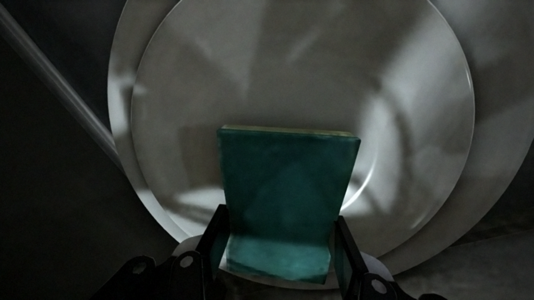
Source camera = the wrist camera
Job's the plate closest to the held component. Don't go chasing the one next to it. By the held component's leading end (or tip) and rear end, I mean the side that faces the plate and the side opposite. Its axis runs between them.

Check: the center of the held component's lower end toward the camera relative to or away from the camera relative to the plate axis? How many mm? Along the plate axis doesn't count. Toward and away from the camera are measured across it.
29 mm away

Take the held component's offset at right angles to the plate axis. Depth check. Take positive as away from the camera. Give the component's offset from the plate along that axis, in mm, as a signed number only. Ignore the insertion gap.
+29

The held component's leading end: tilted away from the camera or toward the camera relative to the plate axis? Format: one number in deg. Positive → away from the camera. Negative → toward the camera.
-1

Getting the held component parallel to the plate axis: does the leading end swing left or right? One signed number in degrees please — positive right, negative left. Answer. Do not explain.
1

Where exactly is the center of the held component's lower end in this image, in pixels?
[279, 206]

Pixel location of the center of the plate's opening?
[282, 167]

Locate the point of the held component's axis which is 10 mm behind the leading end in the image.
[279, 216]

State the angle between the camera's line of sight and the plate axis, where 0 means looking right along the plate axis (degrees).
27

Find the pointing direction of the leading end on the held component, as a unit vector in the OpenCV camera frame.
[0.09, -0.37, 0.92]

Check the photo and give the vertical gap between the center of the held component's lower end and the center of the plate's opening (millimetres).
4

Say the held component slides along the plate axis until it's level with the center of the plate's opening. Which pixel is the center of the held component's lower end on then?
[279, 203]

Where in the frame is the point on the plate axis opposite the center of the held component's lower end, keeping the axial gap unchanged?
[282, 169]

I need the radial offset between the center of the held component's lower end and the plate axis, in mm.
29
